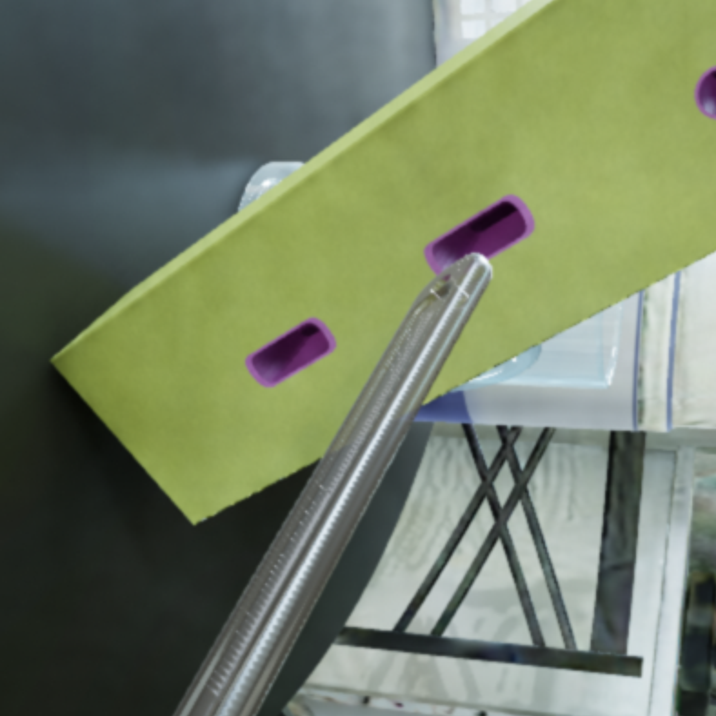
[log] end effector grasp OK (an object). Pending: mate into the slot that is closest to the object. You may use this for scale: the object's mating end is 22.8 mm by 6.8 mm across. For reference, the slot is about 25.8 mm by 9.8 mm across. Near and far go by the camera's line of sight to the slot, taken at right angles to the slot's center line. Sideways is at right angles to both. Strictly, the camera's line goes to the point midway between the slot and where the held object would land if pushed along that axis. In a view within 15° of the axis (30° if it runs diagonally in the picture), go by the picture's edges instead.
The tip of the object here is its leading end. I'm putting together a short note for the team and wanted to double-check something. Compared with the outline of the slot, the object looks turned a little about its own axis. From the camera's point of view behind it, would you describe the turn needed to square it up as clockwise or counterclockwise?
Clockwise

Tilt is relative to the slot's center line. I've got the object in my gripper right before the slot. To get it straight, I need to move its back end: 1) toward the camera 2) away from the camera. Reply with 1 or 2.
1

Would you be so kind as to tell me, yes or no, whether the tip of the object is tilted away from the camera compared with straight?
No

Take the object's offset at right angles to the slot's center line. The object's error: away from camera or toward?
Away from the camera.

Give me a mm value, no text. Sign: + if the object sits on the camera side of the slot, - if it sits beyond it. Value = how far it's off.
-4.4
